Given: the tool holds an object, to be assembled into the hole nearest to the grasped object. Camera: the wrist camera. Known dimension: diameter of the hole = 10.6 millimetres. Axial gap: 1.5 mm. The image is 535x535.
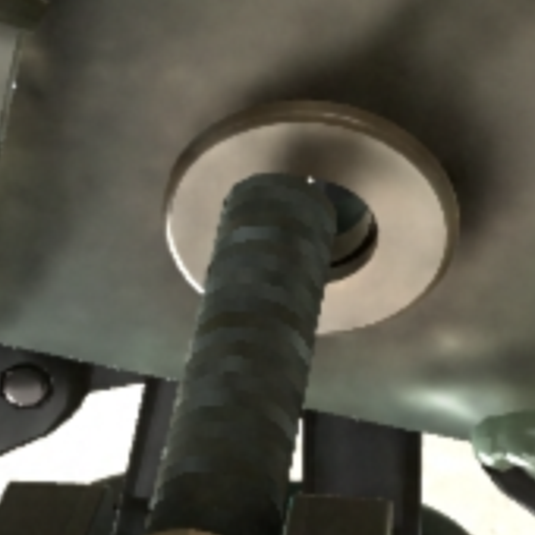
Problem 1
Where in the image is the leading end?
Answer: (280, 210)

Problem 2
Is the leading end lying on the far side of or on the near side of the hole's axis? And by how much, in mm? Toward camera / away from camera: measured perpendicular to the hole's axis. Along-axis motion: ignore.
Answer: 3.1 mm to the near side

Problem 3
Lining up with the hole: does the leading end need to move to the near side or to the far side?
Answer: far side

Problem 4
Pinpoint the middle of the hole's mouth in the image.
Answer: (309, 231)

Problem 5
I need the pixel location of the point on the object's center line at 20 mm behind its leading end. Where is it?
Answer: (242, 389)

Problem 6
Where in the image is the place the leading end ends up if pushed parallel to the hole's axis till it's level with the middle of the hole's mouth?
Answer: (282, 198)

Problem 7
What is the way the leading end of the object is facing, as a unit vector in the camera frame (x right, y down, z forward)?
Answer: [0.07, -0.61, 0.79]

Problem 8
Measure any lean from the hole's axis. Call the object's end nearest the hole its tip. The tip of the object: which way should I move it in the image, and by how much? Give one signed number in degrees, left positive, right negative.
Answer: 3°

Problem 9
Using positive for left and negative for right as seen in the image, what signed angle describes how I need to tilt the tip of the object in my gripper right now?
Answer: 3°

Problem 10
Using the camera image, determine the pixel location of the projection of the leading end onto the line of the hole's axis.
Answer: (308, 243)

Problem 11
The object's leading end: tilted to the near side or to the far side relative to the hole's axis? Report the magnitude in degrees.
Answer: 1 degree to the near side

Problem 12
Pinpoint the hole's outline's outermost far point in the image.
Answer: (302, 283)
